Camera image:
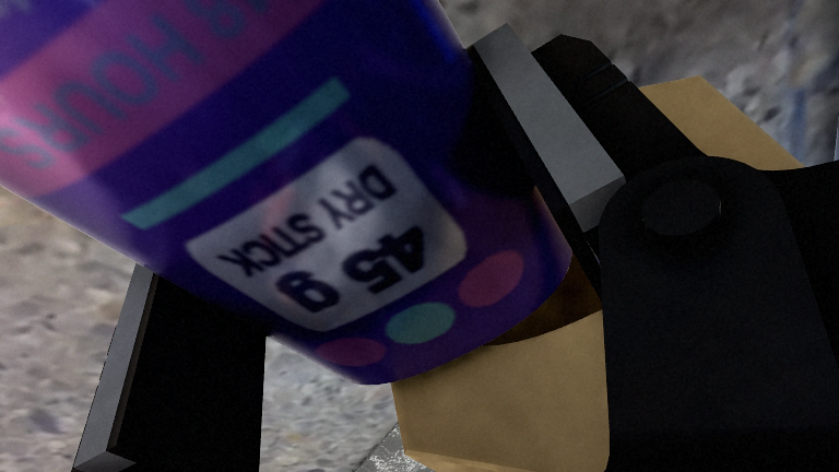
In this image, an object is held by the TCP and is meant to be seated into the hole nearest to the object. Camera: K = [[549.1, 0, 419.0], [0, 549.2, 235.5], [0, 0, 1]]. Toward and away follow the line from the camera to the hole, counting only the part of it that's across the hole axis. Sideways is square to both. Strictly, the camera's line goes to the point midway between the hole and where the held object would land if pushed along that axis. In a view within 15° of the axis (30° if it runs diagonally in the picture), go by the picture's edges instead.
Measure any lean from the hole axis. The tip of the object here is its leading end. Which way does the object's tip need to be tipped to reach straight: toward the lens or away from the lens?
Toward the lens, by 3°.
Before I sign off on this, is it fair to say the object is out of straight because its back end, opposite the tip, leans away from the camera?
No
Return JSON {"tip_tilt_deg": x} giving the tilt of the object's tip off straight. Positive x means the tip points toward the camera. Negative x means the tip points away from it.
{"tip_tilt_deg": -3}
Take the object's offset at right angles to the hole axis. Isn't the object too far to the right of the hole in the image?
No
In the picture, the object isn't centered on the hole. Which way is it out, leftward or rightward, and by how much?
Leftward, 23.1 mm
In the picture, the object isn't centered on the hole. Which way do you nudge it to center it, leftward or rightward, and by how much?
Rightward, 23.1 mm
